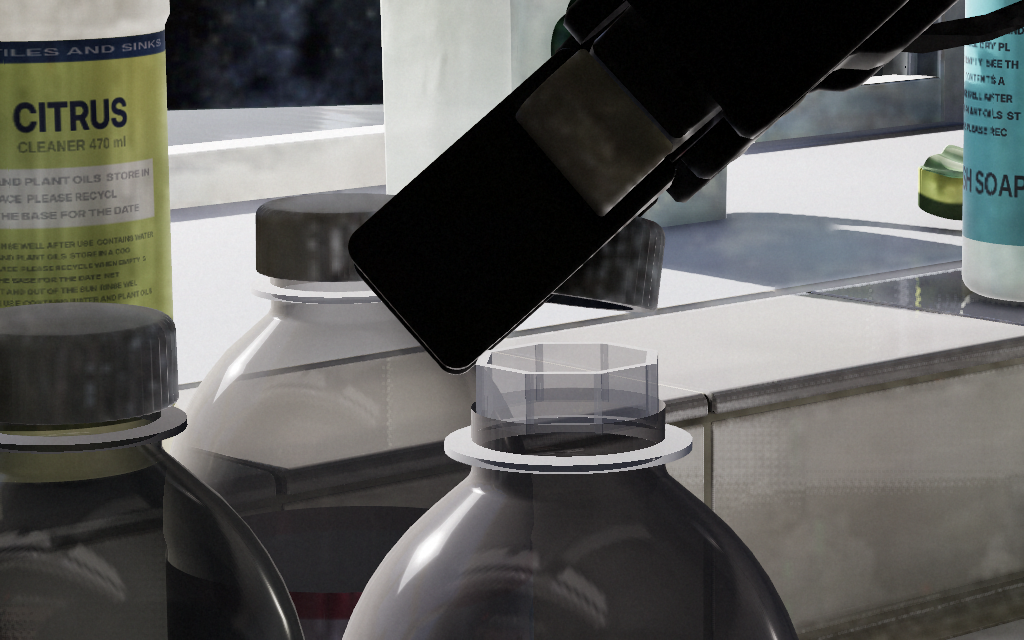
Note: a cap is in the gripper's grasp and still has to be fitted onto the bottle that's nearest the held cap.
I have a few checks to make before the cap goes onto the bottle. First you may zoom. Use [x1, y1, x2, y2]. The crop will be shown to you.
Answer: [390, 80, 740, 430]
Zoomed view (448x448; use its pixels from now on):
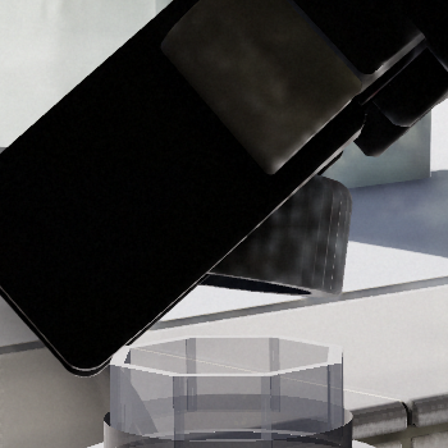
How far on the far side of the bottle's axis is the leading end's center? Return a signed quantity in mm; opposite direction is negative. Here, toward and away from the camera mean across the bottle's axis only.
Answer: 4
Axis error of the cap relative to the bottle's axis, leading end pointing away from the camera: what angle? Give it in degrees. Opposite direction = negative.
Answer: -12
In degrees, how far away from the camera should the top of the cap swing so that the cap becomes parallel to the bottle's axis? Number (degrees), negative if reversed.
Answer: -12
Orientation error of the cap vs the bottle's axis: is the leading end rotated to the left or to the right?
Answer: left
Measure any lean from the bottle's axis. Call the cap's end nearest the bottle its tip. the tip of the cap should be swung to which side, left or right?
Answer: right
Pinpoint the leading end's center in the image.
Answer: (194,277)
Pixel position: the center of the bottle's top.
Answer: (227,354)
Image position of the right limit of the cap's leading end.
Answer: (341,297)
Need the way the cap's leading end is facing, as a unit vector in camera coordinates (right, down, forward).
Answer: [-0.13, 0.99, -0.04]
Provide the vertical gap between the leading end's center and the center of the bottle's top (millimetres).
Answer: 7 mm
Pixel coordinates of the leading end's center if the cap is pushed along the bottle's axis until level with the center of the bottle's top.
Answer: (194,347)
